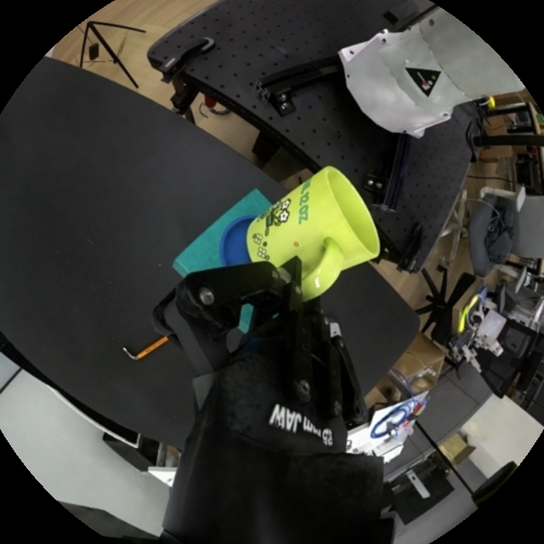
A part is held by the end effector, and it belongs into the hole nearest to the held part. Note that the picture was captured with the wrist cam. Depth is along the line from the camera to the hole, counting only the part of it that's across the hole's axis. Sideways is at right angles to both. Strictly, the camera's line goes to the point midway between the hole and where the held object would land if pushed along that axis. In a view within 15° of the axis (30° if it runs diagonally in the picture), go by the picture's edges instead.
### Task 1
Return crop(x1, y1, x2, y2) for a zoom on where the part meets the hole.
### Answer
crop(180, 100, 420, 340)
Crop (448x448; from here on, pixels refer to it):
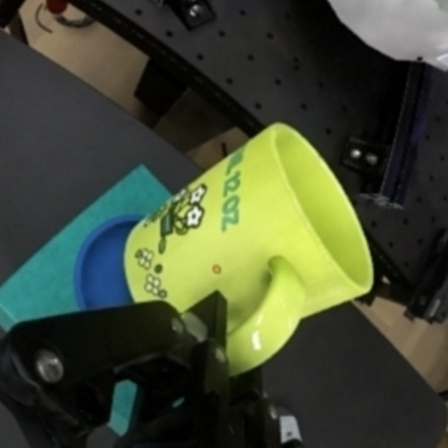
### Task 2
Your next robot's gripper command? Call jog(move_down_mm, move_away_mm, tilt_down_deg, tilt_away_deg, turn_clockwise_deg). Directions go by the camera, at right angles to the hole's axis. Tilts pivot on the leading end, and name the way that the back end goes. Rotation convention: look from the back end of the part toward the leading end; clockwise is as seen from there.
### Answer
jog(-9.0, -4.8, 0, -15, 0)
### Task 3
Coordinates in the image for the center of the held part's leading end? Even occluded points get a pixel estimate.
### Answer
(182, 284)
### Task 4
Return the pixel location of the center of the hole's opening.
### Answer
(148, 285)
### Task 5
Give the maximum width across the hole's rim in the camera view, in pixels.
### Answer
141
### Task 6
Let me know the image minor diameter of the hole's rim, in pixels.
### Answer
119
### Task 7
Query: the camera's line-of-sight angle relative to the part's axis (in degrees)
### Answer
52.4
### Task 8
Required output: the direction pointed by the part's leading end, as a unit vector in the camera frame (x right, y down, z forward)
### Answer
[-0.67, 0.33, 0.66]
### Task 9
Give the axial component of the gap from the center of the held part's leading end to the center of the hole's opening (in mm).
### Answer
23.8
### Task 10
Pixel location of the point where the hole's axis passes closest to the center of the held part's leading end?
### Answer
(168, 273)
